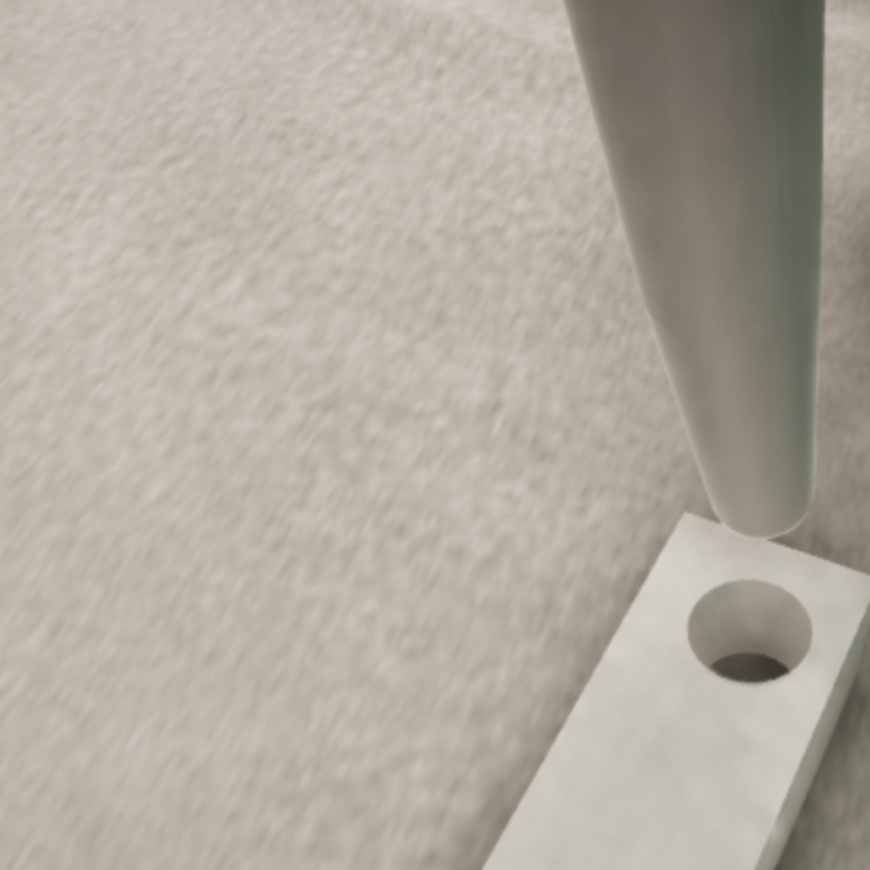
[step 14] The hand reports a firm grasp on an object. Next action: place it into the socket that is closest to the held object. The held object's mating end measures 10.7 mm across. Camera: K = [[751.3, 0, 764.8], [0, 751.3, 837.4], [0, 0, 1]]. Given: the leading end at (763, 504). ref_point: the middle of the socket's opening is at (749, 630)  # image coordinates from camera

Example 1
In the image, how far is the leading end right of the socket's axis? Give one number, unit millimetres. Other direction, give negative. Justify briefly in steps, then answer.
Leading end at (763, 504), socket at (749, 630)
Gap along the axis ≈ 14.6 mm
Pushed straight in, it lands at (760, 606)
Its miss has a component of 9.6 px right
Scale that way ≈ 9.22 px/mm
Offset = 9.6 / 9.22 = 1.0 mm
Final answer: 1.0
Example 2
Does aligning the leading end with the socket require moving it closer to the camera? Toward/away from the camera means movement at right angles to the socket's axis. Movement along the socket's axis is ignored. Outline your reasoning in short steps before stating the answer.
Leading end at (763, 504), socket at (749, 630)
Gap along the axis ≈ 14.6 mm
Pushed straight in, it lands at (760, 606)
Its miss has a component of 23.9 px farther from the camera
Scale that way ≈ 7.72 px/mm
Offset = 23.9 / 7.72 = 3.1 mm
Final answer: yes
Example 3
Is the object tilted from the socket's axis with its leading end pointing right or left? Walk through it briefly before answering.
Leading end at (763, 504)
30 mm back along its center line: (716, 114)
If it were straight, that would be at (779, 77)
The difference has a component of 61.2 px left
At about 18.89 px/mm, that's 61.2 / 18.89 = 3.2 mm
Its tail end leans asin(3.2 / 30) = 6° that way, so its leading end points right
Final answer: right
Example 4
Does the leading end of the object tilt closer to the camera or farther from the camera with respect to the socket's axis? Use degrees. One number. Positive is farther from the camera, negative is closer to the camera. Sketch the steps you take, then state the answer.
If it were straight, the object would be seen about 44° from end-on
It's seen about 39° from end-on
Its tail end leans 44 - 39 = 5° closer to the camera, so its leading end points farther from the camera
Final answer: 5
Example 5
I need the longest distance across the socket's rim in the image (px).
125 px
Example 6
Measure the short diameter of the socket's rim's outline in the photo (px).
103 px
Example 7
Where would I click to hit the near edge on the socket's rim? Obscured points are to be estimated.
(748, 684)
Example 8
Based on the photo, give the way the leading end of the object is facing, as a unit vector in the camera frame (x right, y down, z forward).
[0.08, 0.25, 0.96]
